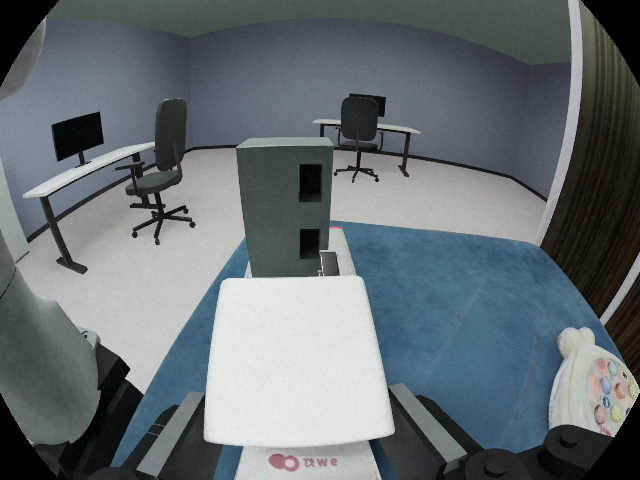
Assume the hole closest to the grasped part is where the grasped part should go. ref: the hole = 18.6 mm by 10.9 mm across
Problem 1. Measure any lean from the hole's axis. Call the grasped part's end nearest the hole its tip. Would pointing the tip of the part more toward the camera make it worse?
Yes

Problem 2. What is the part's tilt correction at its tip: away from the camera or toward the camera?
The tip needs 14° away from the camera.

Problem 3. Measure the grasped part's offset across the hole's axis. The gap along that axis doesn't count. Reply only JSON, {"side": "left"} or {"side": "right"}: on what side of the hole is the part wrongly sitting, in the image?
{"side": "right"}

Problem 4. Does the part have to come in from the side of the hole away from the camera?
No
